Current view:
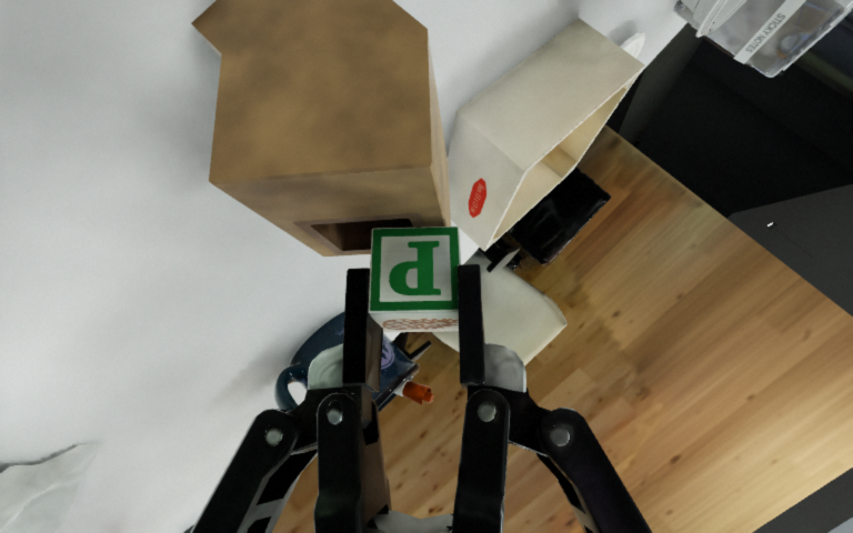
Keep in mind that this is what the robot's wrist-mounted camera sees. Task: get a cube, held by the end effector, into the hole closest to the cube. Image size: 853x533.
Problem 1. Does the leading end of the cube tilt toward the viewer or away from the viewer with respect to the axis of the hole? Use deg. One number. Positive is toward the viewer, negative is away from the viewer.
-8.4

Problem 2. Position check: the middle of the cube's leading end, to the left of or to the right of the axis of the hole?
right

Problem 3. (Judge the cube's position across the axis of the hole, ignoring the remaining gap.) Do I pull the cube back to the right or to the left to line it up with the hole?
left

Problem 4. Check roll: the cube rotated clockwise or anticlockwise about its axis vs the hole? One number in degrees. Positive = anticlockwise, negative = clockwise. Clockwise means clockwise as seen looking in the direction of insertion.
-5.6

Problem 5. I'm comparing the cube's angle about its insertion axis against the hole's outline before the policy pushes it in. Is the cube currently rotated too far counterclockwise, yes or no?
No.

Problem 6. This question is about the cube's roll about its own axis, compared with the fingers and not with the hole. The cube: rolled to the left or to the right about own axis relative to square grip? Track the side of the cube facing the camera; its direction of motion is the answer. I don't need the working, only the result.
right

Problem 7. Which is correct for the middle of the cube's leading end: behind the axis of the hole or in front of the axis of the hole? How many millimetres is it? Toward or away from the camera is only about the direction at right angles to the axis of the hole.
1 mm behind

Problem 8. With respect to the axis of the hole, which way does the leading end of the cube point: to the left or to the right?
right

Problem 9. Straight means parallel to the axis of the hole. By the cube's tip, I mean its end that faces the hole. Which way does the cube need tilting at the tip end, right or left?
Left
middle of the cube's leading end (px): (417, 244)
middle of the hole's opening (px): (371, 236)
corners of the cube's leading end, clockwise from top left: (371, 227), (459, 225), (456, 258), (382, 260)
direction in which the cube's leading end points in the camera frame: [-0.01, -0.93, 0.37]
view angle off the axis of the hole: 72.7°
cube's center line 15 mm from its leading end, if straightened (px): (418, 284)
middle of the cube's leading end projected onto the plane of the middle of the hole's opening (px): (417, 237)
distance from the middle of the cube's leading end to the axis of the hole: 17 mm
